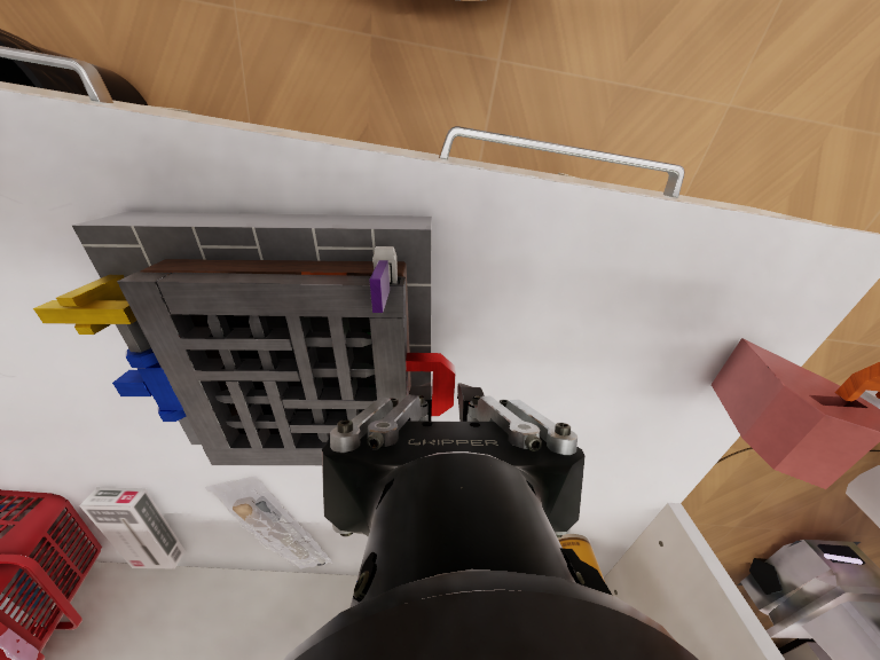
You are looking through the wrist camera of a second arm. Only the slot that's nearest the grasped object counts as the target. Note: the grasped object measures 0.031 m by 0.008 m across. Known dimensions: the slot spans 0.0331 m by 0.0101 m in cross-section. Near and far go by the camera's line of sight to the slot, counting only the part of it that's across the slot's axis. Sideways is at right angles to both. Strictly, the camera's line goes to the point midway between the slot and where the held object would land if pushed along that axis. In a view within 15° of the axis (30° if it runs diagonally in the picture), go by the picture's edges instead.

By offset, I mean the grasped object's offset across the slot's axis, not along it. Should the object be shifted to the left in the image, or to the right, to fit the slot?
It should be shifted to the left.
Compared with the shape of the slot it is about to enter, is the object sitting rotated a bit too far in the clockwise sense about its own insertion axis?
Yes
